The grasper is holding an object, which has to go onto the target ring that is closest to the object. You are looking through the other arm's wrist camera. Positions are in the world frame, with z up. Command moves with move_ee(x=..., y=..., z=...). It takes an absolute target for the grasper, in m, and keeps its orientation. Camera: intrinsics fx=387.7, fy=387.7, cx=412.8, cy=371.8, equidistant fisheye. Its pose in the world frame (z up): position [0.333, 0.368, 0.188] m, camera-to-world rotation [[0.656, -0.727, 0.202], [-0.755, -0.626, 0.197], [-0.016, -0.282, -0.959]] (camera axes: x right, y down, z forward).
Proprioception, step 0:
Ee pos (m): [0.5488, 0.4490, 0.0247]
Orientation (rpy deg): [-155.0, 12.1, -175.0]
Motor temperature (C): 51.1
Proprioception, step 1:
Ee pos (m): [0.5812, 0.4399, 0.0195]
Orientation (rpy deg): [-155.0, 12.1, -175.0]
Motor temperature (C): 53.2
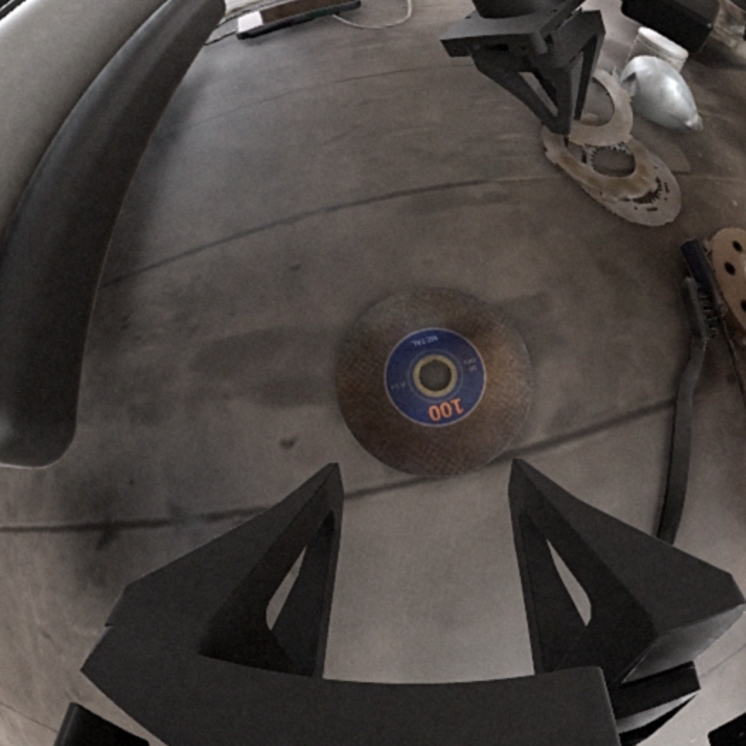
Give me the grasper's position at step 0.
[0.5488, 0.4490, 0.0247]
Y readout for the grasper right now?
0.4399 m
